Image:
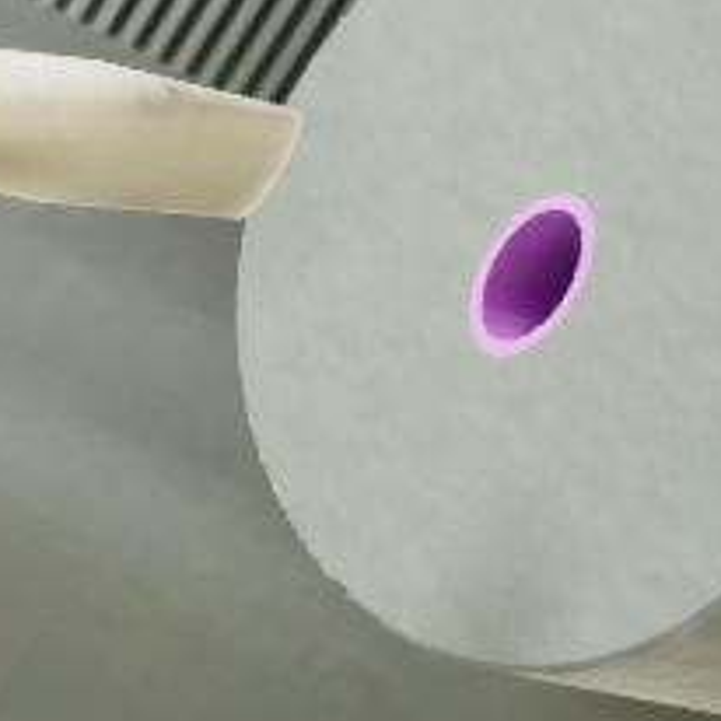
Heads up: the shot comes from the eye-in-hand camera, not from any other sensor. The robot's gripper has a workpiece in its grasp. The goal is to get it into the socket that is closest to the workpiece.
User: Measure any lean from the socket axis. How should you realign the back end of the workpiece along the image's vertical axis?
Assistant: Tilt it up

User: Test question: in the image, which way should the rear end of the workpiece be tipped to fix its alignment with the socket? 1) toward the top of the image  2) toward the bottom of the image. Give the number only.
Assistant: 1

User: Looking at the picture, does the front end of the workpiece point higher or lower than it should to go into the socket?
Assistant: higher

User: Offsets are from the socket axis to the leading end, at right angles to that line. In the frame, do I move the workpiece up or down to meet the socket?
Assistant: down

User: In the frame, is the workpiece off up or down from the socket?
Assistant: up

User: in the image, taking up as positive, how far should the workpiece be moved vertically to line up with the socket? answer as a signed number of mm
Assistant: -2.2 mm

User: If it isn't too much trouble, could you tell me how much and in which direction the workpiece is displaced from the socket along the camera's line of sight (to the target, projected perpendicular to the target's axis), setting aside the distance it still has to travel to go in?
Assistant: 2.6 mm toward the camera
